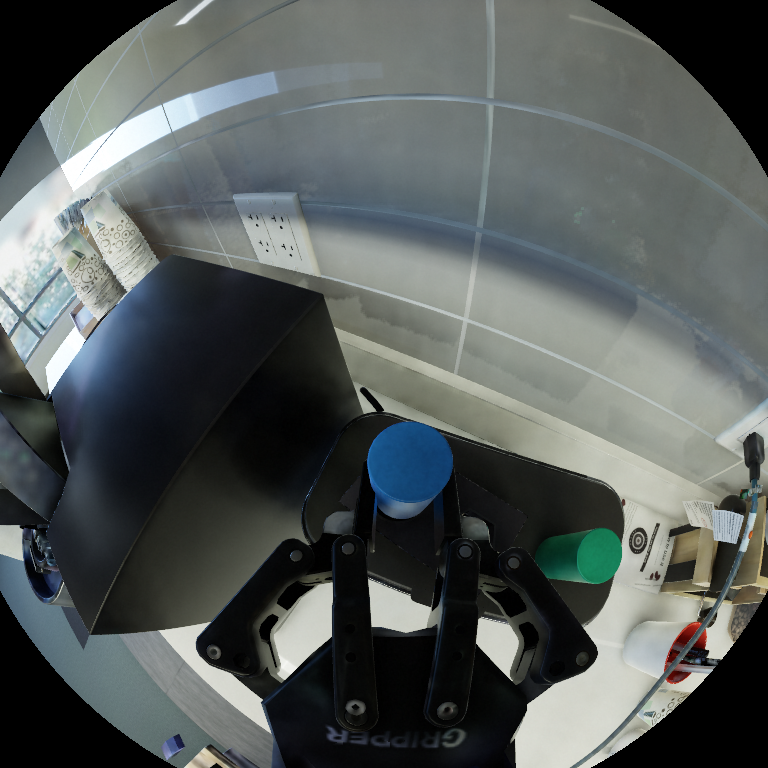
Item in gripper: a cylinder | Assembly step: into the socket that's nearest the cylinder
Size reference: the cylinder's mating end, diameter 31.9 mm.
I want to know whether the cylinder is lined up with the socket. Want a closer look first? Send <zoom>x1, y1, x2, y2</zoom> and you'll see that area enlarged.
<zoom>350, 420, 460, 530</zoom>
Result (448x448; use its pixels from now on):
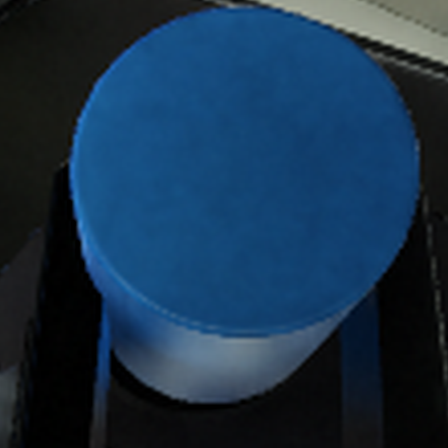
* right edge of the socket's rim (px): (319, 290)
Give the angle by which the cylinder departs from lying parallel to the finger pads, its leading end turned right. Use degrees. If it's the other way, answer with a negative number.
+1
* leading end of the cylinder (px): (213, 290)
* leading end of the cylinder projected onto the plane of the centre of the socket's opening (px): (215, 299)
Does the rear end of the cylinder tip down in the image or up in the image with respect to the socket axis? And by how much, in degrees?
down, 1°
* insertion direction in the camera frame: [0.10, 0.52, 0.85]
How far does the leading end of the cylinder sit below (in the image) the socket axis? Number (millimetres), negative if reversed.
+0.6
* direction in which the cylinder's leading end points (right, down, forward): [0.01, 0.51, 0.86]
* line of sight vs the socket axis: 11°
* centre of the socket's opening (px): (198, 295)
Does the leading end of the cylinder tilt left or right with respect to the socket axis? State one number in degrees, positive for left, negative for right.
+5
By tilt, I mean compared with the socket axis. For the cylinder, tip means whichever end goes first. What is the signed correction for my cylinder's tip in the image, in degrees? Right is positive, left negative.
5°
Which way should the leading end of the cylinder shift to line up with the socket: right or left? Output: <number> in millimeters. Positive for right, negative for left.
-2.3
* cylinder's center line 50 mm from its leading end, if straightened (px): (192, 189)
